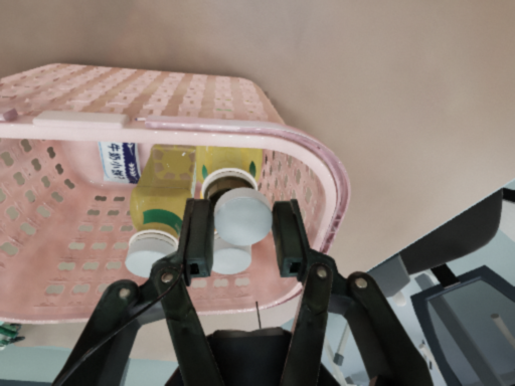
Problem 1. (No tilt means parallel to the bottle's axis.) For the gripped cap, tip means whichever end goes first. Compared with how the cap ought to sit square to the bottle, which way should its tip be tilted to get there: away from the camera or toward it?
Toward it

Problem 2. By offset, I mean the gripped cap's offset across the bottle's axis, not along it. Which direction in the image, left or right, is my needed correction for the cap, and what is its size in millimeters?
Left, 8.1 mm

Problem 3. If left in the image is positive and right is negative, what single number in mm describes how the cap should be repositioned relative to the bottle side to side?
+8.1 mm
